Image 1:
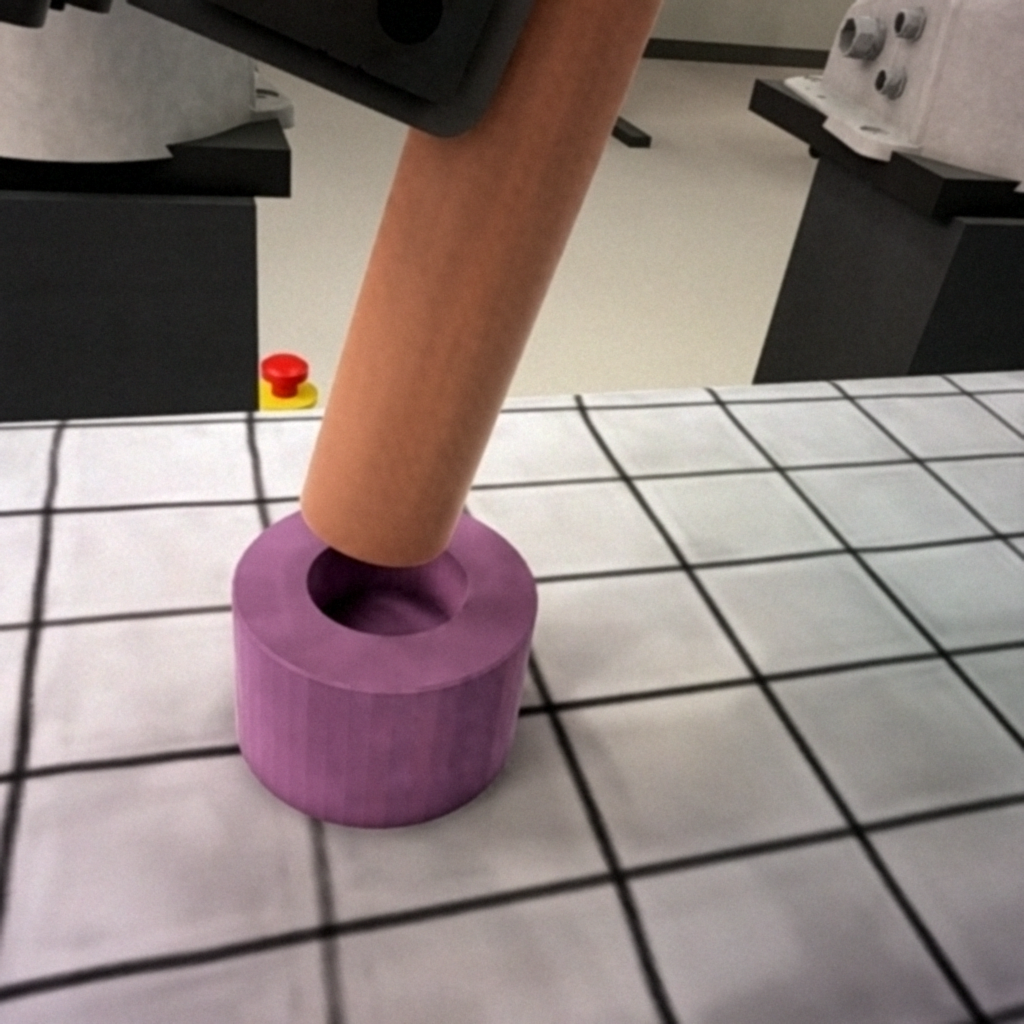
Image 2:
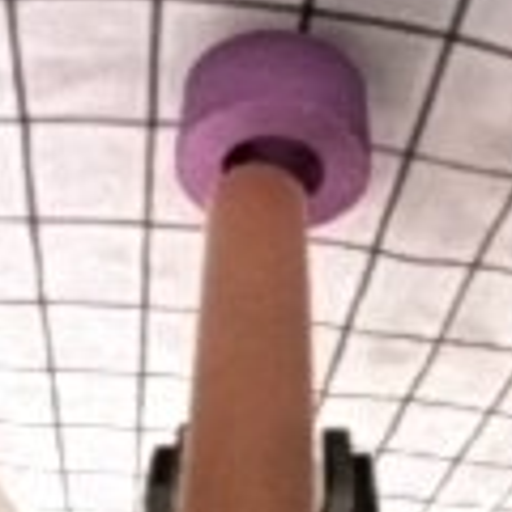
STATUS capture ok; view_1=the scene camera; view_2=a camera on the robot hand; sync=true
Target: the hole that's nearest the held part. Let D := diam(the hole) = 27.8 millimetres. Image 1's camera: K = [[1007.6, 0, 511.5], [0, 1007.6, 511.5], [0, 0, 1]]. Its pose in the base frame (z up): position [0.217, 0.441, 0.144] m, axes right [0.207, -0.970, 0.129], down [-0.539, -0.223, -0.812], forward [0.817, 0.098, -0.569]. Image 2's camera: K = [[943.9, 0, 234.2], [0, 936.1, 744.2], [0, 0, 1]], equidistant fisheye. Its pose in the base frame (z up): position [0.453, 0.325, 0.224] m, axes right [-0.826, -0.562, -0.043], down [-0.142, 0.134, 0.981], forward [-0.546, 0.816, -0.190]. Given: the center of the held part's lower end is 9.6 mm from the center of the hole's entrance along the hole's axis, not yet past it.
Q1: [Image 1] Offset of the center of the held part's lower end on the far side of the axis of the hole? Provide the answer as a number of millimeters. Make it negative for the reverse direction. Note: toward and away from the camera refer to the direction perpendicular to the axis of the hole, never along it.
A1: 3
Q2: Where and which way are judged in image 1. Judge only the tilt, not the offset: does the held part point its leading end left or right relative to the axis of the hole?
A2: Left
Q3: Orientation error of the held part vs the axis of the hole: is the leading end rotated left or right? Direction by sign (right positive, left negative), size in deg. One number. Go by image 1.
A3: -12.7
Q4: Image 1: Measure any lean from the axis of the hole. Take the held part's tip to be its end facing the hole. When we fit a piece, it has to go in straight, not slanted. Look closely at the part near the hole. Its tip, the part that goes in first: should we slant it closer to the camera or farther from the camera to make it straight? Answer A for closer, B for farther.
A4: B
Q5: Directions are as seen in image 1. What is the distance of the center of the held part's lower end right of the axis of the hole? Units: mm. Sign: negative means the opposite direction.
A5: -3
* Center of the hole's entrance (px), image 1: x=388, y=580
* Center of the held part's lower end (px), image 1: x=373, y=524
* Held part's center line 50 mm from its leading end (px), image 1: x=468, y=246
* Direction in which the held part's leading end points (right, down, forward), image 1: [-0.34, 0.81, 0.47]
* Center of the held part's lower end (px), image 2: x=257, y=200
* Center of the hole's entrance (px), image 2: x=272, y=172
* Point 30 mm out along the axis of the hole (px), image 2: x=270, y=252
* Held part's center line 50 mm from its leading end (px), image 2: x=252, y=315
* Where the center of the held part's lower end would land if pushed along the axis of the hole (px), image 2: x=258, y=176
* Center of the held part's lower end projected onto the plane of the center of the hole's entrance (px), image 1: x=370, y=568
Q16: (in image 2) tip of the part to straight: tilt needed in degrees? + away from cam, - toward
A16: -13.3°
